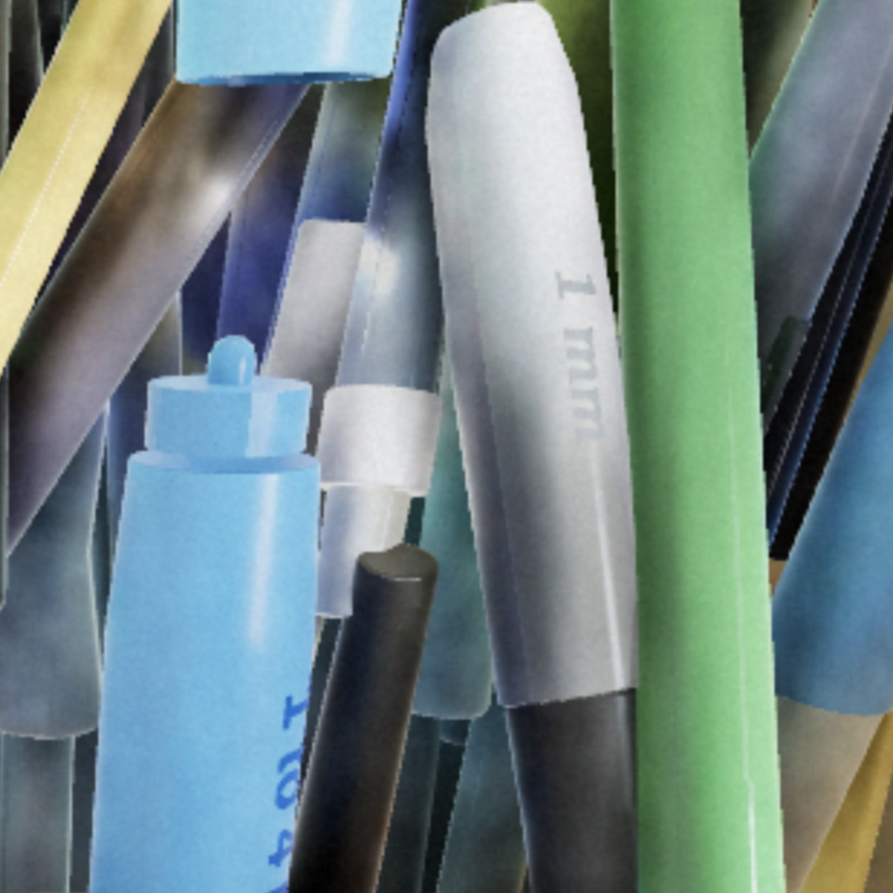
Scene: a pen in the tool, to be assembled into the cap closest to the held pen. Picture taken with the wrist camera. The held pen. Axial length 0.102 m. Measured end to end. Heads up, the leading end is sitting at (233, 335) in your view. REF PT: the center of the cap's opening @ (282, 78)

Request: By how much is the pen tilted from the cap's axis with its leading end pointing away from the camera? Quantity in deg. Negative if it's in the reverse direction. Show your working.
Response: If it were straight, the pen would be seen about 94° from end-on
It's seen about 95° from end-on
Its rear end leans 95 - 94 = 1° away from the camera, so its leading end points towards the camera
Answer: -1
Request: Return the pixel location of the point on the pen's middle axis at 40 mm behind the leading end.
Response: (195, 804)
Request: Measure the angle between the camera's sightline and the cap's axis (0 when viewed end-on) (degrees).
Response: 87 deg
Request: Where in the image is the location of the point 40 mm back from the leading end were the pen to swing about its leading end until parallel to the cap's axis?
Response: (197, 805)
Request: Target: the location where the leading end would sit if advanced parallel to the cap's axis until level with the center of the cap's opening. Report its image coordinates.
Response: (253, 78)
